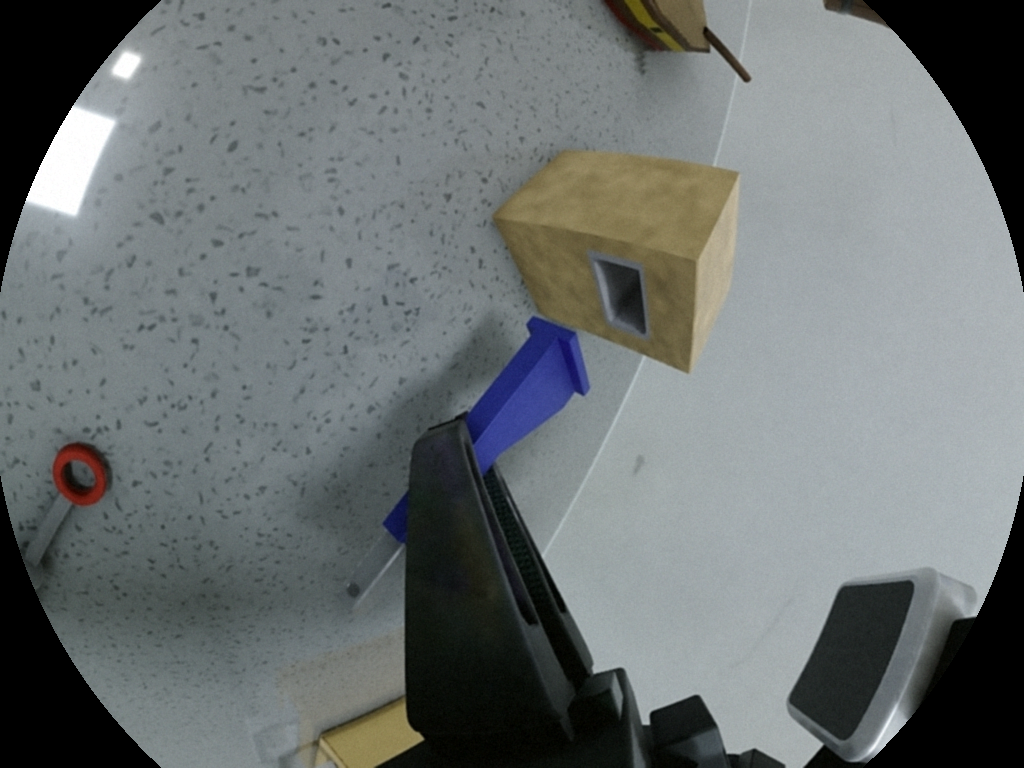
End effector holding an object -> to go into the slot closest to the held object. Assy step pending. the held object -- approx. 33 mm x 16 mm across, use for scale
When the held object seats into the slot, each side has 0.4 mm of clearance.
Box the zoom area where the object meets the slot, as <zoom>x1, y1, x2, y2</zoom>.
<zoom>210, 130, 730, 650</zoom>
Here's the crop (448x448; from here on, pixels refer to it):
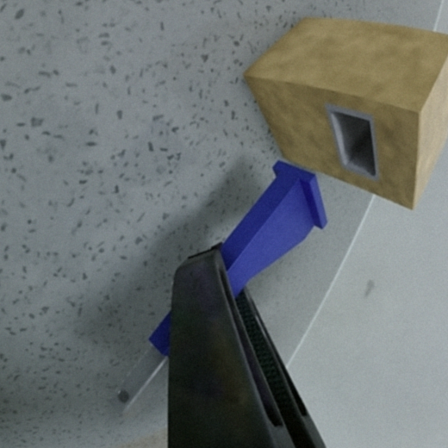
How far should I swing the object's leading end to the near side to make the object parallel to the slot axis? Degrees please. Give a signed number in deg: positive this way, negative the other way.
3
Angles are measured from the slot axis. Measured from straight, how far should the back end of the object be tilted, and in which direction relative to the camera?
3°, away from the camera
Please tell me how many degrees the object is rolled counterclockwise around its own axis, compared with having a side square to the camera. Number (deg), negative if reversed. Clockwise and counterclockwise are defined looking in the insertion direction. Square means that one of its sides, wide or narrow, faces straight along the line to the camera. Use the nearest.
29
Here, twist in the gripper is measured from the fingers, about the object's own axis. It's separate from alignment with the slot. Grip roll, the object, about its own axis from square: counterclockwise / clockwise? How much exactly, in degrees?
0°
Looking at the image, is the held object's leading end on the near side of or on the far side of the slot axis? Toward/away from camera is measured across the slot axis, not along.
far side
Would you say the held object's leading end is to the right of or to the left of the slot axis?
left
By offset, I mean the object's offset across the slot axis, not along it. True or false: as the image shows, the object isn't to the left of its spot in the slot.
False
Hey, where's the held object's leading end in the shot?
(305, 194)
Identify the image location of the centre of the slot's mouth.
(354, 145)
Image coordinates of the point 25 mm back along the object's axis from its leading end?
(266, 246)
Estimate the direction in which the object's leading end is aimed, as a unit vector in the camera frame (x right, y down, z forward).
[0.60, -0.76, 0.26]
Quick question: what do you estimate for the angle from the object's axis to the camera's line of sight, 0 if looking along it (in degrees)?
66
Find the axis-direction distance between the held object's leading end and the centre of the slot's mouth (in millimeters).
28.5
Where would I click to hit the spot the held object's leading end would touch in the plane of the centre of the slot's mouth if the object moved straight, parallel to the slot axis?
(342, 142)
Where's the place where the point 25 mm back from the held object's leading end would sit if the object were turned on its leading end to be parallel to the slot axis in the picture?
(267, 247)
